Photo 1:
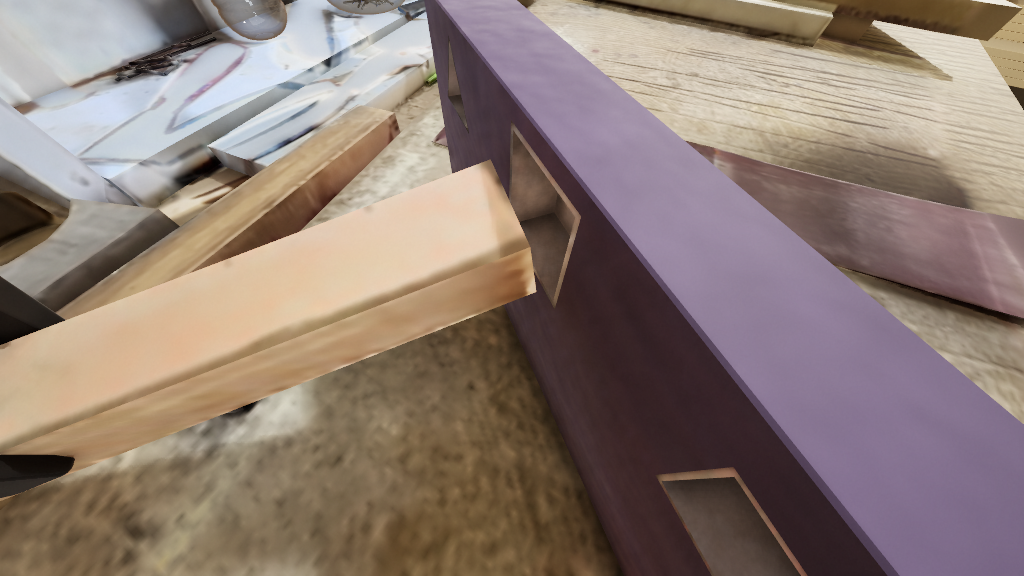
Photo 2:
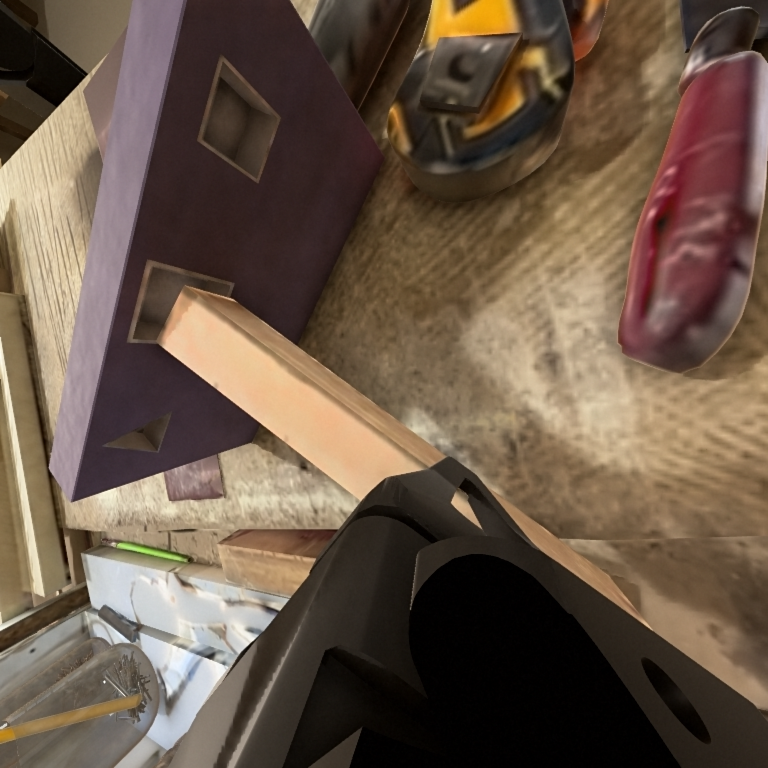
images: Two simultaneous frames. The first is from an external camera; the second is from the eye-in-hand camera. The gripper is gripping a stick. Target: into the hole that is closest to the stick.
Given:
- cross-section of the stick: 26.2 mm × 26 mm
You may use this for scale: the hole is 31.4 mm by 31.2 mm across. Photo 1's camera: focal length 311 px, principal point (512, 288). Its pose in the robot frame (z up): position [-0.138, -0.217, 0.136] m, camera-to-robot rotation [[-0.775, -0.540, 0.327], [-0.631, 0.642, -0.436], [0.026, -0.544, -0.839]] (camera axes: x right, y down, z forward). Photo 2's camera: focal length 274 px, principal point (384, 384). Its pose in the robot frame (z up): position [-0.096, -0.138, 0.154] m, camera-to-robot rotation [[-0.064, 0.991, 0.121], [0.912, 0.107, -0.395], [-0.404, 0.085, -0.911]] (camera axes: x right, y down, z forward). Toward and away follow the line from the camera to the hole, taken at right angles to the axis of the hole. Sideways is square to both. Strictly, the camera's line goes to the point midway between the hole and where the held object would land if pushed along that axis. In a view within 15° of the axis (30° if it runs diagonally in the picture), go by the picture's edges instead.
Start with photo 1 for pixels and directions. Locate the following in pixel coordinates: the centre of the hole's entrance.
(534, 221)
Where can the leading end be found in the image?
(515, 231)
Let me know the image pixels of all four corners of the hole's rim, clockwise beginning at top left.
(513, 130), (575, 217), (552, 301), (510, 224)
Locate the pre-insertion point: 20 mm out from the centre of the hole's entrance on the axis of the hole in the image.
(459, 242)
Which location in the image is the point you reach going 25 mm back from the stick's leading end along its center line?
(426, 265)
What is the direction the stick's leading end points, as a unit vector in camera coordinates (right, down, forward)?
[0.93, -0.36, 0.02]
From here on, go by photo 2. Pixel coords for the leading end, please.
(197, 318)
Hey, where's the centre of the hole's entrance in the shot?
(185, 310)
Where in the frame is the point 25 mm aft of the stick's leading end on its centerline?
(241, 351)
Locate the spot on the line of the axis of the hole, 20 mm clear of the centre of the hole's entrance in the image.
(212, 334)
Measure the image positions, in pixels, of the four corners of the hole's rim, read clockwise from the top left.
(151, 264), (230, 285), (210, 343), (132, 339)
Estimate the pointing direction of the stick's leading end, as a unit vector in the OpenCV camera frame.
[-0.81, -0.59, 0.08]
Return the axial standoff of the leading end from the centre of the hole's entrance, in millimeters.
4.7
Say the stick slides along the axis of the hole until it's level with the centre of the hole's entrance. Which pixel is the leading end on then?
(191, 313)
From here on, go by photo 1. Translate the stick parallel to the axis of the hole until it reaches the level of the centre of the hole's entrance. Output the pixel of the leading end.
(532, 226)
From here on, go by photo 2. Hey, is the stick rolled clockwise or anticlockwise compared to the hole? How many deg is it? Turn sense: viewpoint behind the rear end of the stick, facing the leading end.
8° clockwise
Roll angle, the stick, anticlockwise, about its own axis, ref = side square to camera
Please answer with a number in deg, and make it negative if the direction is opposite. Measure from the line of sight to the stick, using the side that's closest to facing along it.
23
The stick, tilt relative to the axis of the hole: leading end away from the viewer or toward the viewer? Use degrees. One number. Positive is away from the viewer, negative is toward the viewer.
-11
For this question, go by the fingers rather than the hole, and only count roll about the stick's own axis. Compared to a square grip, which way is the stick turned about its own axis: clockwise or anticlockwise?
Clockwise
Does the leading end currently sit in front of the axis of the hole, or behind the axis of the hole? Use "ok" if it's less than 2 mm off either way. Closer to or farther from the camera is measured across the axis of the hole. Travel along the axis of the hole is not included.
Behind
